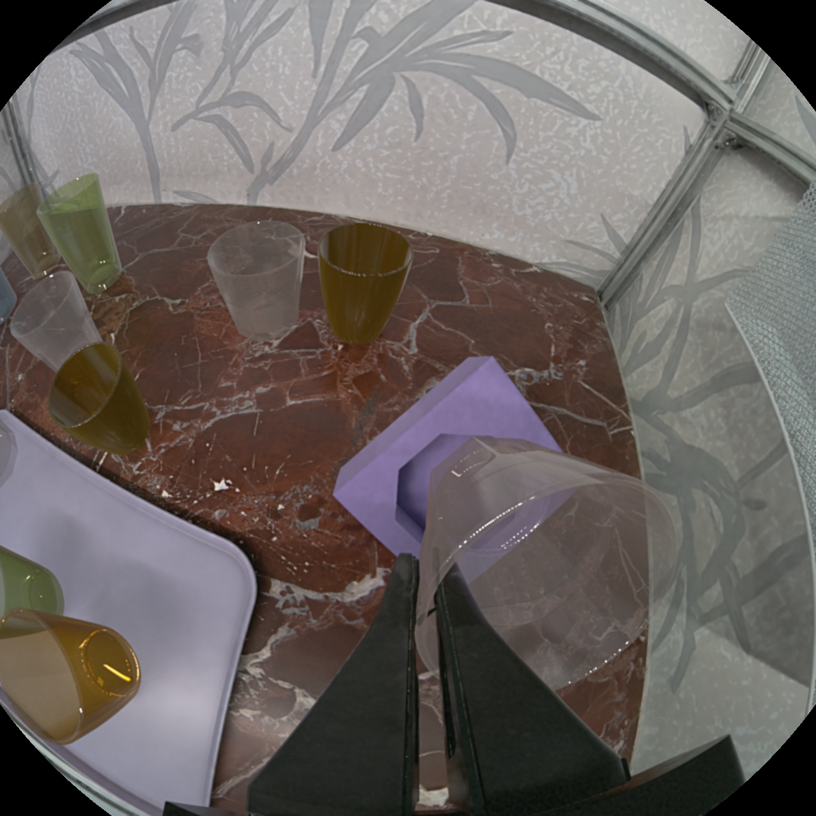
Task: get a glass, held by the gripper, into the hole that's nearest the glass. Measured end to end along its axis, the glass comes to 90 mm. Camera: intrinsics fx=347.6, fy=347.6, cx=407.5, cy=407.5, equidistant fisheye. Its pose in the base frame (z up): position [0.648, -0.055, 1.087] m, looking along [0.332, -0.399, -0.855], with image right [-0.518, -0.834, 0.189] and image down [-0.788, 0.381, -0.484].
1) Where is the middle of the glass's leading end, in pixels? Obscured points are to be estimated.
[488, 496]
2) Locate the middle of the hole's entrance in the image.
[460, 496]
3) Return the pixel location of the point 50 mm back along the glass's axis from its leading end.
[522, 545]
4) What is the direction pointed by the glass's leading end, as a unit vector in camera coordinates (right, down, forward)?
[-0.04, -0.14, 0.99]
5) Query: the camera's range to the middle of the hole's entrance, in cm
19.3 cm
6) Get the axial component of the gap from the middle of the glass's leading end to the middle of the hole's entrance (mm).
18.5 mm
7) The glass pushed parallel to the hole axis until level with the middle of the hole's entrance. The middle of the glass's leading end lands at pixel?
[478, 484]
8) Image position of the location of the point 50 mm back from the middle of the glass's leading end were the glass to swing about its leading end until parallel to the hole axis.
[529, 543]
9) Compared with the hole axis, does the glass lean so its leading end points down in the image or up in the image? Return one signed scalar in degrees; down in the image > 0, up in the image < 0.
-1
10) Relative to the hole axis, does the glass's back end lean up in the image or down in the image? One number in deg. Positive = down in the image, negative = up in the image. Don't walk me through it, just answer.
1
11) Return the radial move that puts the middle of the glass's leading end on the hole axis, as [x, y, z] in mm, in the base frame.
[-0.3, 11.0, -5.1]
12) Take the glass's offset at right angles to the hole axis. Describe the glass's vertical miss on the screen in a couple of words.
Too far up
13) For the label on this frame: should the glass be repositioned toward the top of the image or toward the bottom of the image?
Bottom
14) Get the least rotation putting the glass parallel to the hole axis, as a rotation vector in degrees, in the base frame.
[3, 0, 2]
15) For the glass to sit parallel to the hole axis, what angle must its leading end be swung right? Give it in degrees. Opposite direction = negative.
-3
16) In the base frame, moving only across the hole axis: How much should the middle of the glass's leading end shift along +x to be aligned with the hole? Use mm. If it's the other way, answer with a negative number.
-0.3
